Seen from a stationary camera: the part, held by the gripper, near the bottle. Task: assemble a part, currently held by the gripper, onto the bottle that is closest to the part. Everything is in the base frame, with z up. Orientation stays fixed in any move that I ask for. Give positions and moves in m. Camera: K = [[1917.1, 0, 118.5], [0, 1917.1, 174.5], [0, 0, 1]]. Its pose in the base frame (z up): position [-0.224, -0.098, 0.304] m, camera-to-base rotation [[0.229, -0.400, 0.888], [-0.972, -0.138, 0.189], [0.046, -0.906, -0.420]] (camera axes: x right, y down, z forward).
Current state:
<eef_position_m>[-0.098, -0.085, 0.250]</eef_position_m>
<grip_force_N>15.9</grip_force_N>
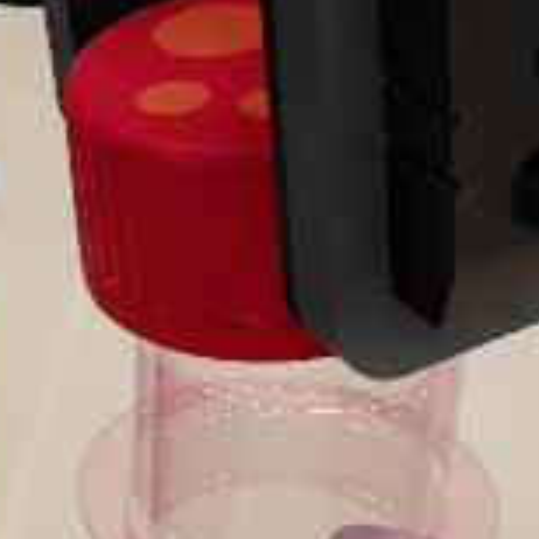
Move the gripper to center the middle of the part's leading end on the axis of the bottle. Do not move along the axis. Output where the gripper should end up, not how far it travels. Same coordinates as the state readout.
[-0.097, -0.087, 0.250]
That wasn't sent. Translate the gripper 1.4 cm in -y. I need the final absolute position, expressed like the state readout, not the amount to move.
[-0.098, -0.099, 0.250]
